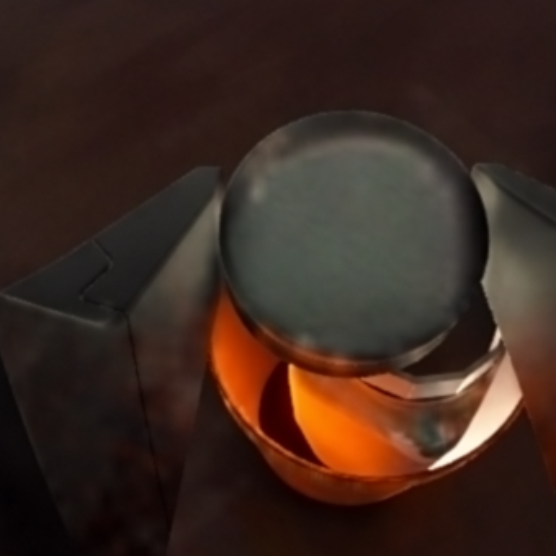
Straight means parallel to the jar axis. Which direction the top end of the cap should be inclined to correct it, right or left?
It should be inclined to the left.

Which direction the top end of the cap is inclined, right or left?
It is inclined to the right.

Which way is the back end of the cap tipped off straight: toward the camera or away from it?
The back end is tipped toward the camera.

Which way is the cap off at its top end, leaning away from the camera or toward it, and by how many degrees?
Toward the camera, 8°

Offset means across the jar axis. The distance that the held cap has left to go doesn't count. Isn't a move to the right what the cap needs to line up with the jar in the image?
Yes

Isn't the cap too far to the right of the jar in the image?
No

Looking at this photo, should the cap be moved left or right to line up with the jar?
It should be moved right.
